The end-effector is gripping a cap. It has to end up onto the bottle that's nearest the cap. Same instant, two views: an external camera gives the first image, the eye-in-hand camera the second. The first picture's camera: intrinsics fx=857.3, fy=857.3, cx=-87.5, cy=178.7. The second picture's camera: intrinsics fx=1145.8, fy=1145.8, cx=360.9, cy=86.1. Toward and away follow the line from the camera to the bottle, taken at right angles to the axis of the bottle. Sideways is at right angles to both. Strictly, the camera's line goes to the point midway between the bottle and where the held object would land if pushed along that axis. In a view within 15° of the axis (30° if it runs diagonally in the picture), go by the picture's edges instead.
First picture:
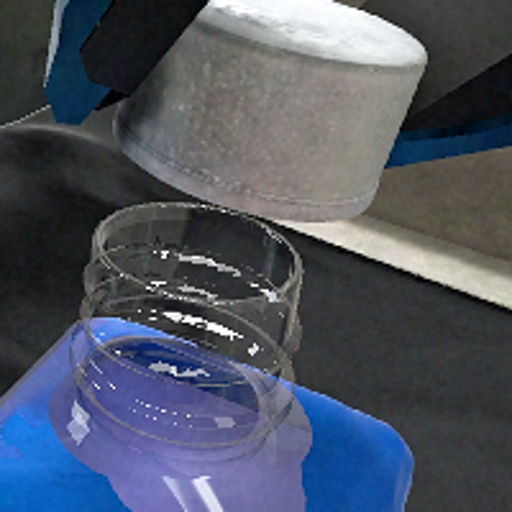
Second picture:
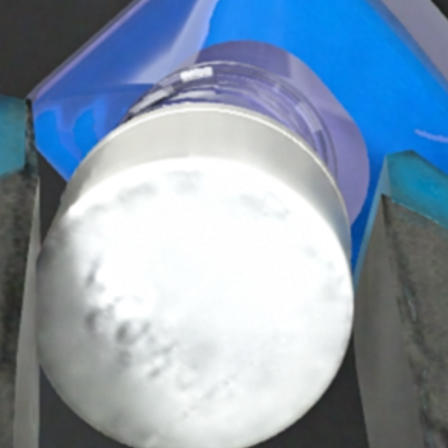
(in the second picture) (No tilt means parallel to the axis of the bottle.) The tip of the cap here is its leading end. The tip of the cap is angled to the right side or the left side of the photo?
It is angled to the left side.

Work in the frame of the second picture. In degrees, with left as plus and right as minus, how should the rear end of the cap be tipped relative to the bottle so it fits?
+7°

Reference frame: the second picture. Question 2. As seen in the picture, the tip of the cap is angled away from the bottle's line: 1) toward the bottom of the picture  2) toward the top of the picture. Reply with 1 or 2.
2

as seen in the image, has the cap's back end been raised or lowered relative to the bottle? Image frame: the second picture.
it's been lowered.

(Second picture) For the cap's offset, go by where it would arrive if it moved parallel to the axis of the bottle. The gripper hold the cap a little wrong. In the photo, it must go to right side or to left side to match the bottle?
Left side

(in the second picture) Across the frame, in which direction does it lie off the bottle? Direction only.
right
